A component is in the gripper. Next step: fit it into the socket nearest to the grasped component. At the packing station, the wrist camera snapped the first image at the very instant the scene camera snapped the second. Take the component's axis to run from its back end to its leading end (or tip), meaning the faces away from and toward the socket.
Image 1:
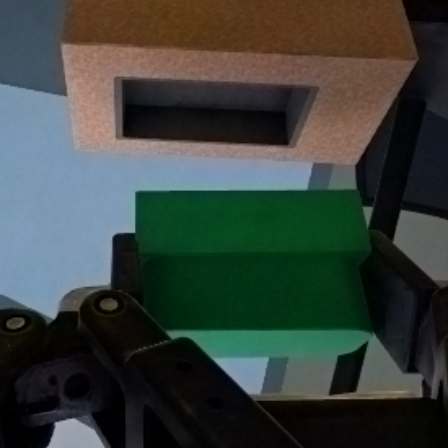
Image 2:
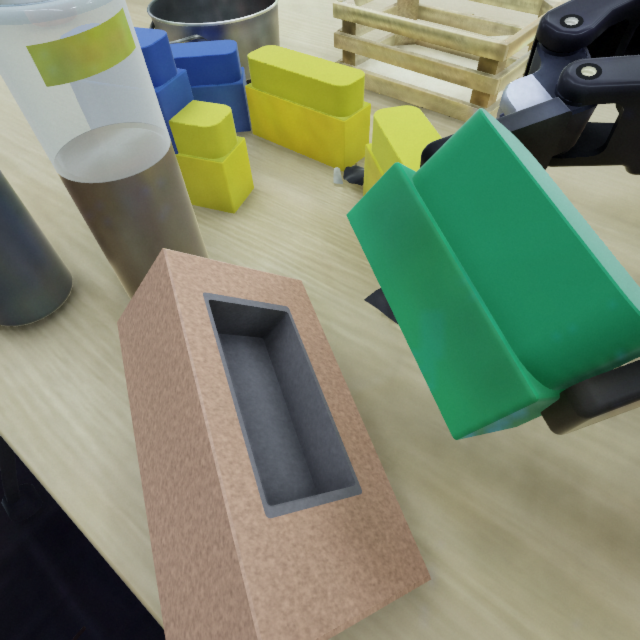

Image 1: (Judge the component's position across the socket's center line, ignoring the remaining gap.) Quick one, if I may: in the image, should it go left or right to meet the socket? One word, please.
left
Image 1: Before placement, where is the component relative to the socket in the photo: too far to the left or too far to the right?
It's too far to the right.
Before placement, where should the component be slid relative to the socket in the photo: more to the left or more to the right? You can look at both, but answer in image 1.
It should be slid more to the left.
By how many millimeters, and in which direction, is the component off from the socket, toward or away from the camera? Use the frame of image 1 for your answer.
10.7 mm toward the camera
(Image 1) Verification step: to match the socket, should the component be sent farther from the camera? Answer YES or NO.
YES
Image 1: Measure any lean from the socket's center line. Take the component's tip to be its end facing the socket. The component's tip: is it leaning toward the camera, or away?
toward
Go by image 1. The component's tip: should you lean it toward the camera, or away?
away
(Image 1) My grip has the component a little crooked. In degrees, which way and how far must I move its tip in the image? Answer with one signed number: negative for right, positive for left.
-3°
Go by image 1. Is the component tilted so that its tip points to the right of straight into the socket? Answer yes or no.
no
